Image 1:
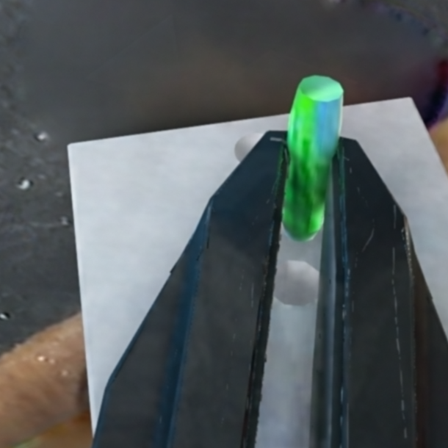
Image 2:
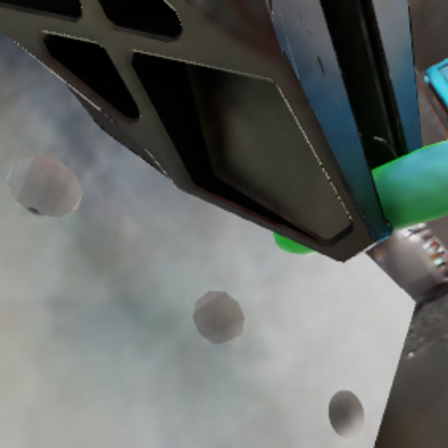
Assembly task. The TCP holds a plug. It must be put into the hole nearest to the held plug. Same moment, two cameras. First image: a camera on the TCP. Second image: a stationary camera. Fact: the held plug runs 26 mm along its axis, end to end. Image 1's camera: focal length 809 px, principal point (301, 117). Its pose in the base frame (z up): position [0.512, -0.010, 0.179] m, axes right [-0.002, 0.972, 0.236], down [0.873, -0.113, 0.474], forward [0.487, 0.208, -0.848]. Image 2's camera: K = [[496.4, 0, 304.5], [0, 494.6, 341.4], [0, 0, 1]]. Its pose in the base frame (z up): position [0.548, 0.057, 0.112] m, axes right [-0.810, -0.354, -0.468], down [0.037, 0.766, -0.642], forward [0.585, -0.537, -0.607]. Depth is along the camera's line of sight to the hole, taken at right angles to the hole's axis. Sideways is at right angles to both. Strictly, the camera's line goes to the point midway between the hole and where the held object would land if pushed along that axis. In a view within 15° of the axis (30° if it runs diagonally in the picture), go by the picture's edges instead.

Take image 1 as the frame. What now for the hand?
Tilt the plug's tail end 10.0° to the near side, pivoting on its leading end. Move the plug 0.5 cm to the far side. Then guide it straight in.
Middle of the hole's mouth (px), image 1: (295, 282)
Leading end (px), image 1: (299, 230)
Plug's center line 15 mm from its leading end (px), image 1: (313, 154)
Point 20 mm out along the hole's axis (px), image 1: (304, 215)
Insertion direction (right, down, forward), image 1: [-0.08, 0.68, 0.73]
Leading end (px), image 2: (287, 235)
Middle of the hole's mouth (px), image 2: (219, 317)
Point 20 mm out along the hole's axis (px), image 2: (292, 276)
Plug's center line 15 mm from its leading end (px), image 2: (380, 201)
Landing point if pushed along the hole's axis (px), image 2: (204, 291)
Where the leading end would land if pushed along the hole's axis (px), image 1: (289, 307)
